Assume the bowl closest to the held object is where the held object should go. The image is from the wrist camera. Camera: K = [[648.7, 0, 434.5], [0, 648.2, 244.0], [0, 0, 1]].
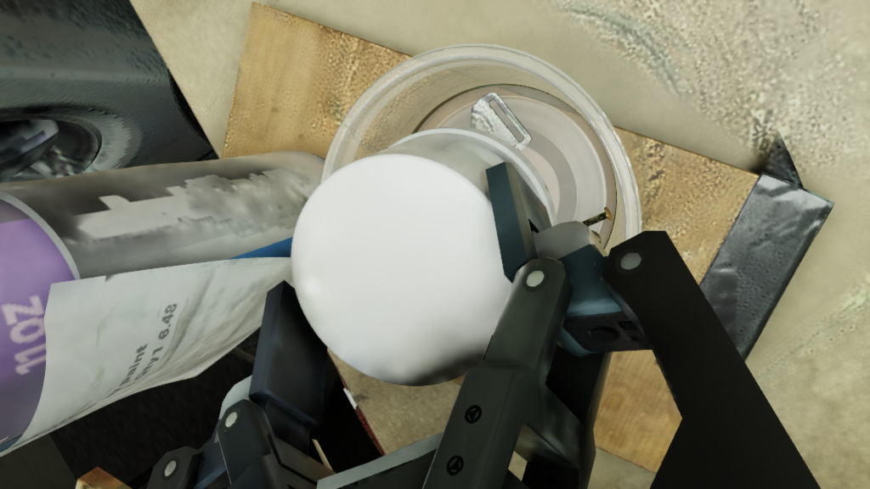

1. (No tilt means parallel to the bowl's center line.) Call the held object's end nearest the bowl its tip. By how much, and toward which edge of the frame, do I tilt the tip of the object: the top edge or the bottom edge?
2° toward the bottom edge
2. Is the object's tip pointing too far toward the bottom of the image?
No
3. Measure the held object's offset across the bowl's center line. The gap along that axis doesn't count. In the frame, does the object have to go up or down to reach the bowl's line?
It has to go up in the frame.
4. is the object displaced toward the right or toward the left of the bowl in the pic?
toward the left
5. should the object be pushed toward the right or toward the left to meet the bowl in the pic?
toward the right
